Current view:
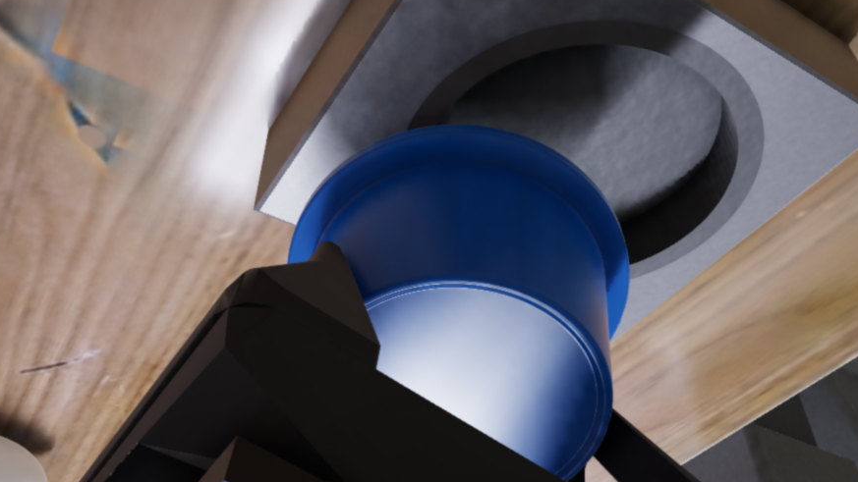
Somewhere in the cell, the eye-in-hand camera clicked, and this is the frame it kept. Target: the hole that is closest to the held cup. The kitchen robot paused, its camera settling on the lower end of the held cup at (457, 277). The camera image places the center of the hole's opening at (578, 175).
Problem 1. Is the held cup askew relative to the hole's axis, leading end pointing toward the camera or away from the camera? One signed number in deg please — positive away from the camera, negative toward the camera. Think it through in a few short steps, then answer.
If it were straight, the held cup would be seen about 50° from end-on
It's seen about 34° from end-on
Its rear end leans 50 - 34 = 16° toward the camera, so its leading end points away from the camera
=> 16

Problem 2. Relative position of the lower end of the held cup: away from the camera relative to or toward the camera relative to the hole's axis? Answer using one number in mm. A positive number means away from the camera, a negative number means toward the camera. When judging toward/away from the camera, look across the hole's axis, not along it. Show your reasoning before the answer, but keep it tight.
Leading end at (457, 277), hole at (578, 175)
Gap along the axis ≈ 30.3 mm
Pushed straight in, it lands at (453, 190)
Its miss has a component of 0.7 px away from the camera
Scale that way ≈ 2.7 px/mm
Offset = 0.7 / 2.7 = 0.3 mm
=> 0.3

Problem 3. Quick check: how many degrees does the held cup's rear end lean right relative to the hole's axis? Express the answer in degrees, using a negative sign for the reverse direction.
0

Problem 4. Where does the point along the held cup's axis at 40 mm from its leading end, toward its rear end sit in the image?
(455, 387)

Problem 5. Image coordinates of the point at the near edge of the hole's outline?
(572, 45)

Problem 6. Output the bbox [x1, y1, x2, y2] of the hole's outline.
[421, 44, 738, 276]

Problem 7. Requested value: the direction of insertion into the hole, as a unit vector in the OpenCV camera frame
[-0.02, -0.71, 0.71]

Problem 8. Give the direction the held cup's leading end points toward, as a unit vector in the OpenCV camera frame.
[0.03, -0.49, 0.87]

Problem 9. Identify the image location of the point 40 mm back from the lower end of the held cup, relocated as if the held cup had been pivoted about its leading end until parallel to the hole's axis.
(463, 422)
